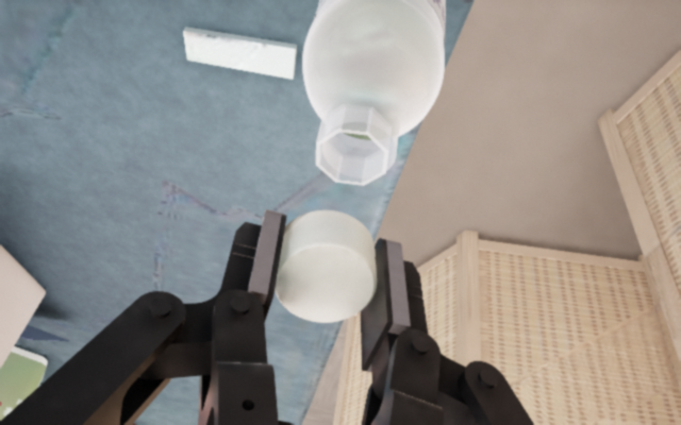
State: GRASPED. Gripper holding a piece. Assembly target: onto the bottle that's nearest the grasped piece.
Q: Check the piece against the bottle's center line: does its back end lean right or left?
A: right
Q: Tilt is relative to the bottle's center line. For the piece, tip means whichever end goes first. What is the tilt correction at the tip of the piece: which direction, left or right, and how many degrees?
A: Right, 6°
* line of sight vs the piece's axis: 35°
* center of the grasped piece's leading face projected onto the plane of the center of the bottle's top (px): [338, 184]
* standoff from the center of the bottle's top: 31 mm
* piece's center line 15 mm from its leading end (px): [325, 281]
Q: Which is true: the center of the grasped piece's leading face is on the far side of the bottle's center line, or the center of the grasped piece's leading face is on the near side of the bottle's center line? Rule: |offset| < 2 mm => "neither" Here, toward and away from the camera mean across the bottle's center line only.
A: far side
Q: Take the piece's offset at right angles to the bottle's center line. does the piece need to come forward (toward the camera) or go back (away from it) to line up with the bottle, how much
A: forward, 13 mm
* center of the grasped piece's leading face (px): [325, 252]
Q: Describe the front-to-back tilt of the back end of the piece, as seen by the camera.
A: Leaning toward the camera
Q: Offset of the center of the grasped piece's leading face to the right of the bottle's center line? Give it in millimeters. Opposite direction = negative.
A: -3
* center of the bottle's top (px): [351, 158]
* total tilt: 18°
